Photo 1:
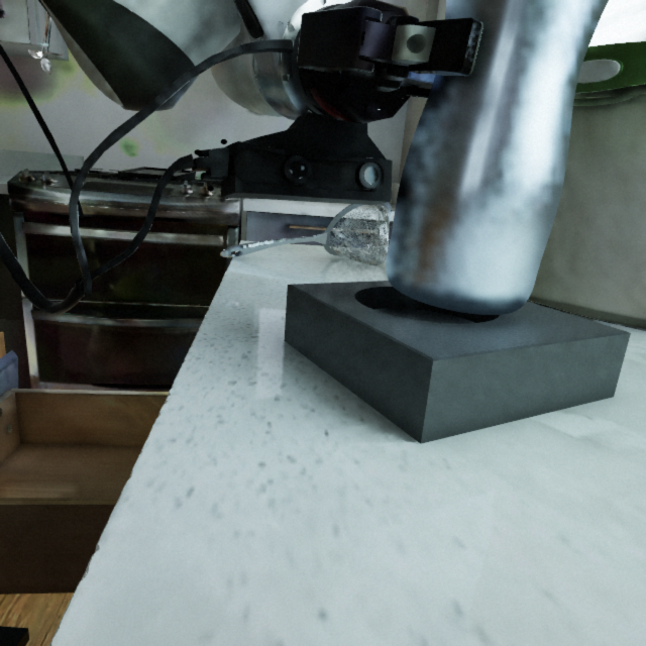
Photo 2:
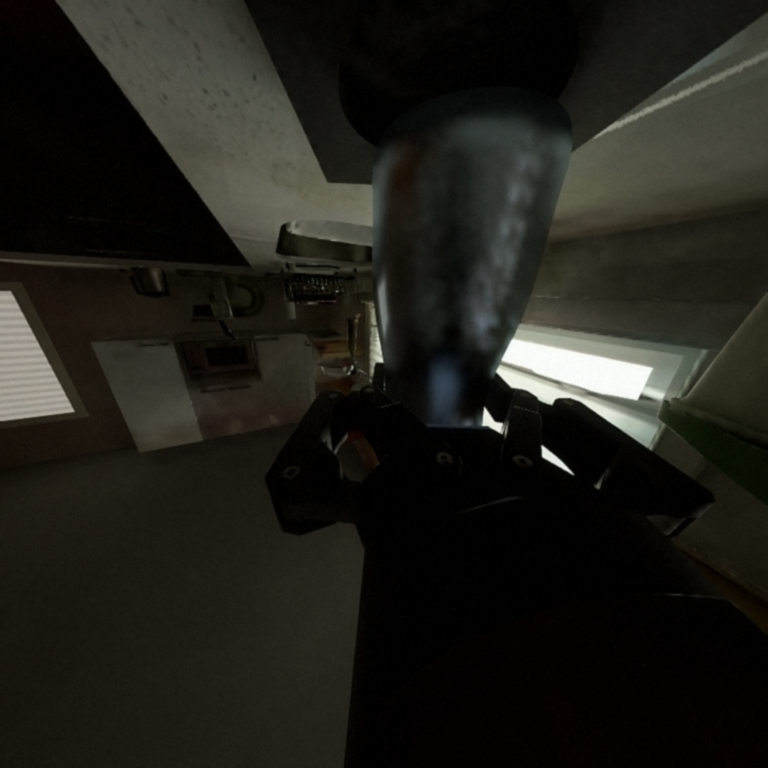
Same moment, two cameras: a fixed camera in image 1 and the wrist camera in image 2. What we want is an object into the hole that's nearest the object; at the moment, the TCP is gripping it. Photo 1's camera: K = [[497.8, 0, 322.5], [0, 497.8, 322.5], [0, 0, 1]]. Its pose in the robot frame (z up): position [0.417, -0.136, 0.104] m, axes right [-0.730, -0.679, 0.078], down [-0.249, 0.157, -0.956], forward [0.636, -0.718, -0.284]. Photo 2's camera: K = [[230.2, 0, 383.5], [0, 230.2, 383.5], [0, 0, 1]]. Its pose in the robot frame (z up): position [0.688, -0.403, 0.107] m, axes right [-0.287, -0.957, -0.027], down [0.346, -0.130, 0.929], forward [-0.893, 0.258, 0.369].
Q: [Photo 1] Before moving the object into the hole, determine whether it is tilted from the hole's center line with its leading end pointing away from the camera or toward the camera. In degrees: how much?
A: away, 4 deg
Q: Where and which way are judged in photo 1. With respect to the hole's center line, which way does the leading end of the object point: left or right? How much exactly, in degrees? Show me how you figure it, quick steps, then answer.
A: Leading end at [452, 292]
50 mm back along its center line: [473, 205]
If it were straight, that would be at [466, 204]
The difference has a component of 7.2 px right
At about 1.88 px/mm, that's 7.2 / 1.88 = 3.8 mm
Its tail end leans asin(3.8 / 50) = 4° that way, so its leading end points left
So: left, 4 deg
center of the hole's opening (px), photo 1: [425, 302]
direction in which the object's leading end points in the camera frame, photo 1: [-0.14, 0.92, 0.36]
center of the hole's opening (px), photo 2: [445, 104]
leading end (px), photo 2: [466, 141]
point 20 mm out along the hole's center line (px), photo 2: [439, 168]
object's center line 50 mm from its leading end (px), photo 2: [449, 268]
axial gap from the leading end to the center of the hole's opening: 7.2 mm
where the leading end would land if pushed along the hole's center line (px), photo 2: [468, 119]
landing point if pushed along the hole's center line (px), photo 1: [450, 304]
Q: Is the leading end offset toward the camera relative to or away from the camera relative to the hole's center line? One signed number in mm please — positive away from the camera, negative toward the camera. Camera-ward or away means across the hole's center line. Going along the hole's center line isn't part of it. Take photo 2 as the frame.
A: 10.5
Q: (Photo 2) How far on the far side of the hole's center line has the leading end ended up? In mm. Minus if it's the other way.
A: 10.5
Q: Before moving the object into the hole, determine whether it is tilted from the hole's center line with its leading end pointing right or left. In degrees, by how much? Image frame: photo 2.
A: right, 1 deg
